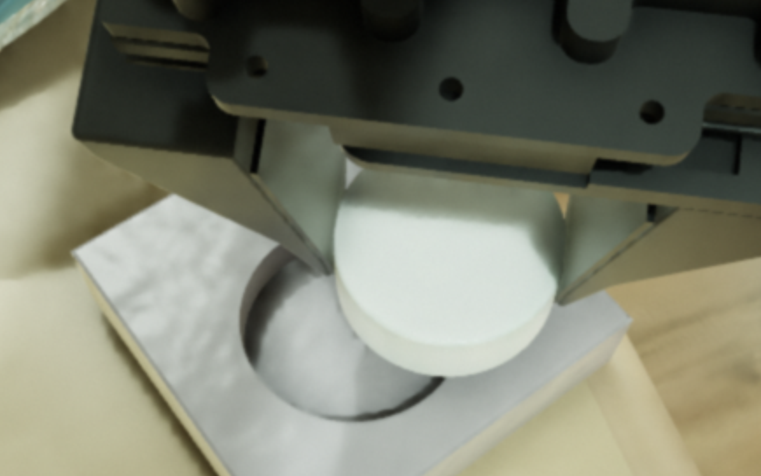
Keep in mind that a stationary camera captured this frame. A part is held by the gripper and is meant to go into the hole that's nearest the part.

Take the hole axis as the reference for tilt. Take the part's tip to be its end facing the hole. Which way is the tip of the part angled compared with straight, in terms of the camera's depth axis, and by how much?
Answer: Away from the camera, 5°

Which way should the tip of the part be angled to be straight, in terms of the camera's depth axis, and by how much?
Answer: Toward the camera, 5°

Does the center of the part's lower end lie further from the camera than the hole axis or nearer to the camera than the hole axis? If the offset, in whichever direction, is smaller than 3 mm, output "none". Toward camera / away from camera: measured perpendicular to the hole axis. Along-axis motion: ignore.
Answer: Further

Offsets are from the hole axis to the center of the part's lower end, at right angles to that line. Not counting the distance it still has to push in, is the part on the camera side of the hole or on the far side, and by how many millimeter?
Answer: On the far side, 8 mm.

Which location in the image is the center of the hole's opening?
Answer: [352, 315]

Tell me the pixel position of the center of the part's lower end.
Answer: [445, 273]

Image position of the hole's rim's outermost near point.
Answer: [339, 421]

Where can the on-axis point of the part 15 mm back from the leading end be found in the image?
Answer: [449, 239]

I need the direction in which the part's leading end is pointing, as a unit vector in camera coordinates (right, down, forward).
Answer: [0.01, 0.39, 0.92]

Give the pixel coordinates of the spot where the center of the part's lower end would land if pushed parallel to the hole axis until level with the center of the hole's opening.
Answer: [442, 292]
